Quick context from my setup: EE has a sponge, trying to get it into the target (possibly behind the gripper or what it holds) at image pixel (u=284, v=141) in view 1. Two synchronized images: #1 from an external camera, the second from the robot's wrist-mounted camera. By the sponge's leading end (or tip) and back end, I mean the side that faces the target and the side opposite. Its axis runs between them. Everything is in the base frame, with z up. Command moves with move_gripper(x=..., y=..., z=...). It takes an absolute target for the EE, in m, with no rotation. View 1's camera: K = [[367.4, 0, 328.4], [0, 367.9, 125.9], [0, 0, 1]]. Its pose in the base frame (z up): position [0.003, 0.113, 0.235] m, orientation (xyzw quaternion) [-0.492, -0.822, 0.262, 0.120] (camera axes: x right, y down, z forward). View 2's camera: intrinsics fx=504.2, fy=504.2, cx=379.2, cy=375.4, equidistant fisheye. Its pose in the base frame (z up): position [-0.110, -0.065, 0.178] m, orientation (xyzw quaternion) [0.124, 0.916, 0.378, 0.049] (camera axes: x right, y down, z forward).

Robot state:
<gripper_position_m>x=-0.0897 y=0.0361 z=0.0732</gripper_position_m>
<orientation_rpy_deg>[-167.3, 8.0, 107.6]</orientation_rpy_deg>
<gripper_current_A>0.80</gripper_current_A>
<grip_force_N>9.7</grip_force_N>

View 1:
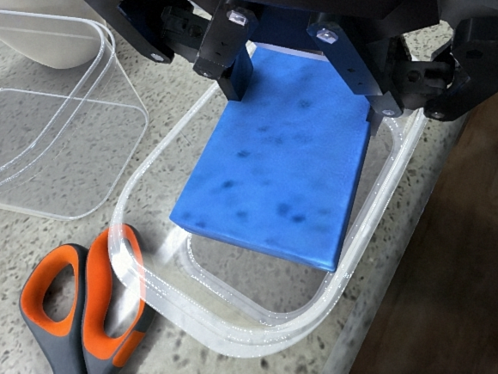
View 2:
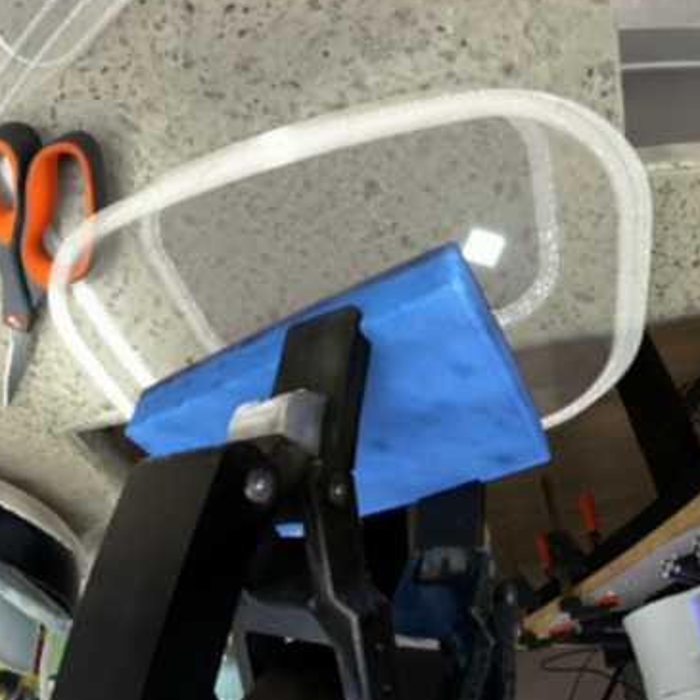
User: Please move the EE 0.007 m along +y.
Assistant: move_gripper(x=-0.0897, y=0.0431, z=0.0732)

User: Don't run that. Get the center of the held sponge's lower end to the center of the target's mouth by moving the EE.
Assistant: move_gripper(x=-0.0945, y=0.0234, z=0.0615)
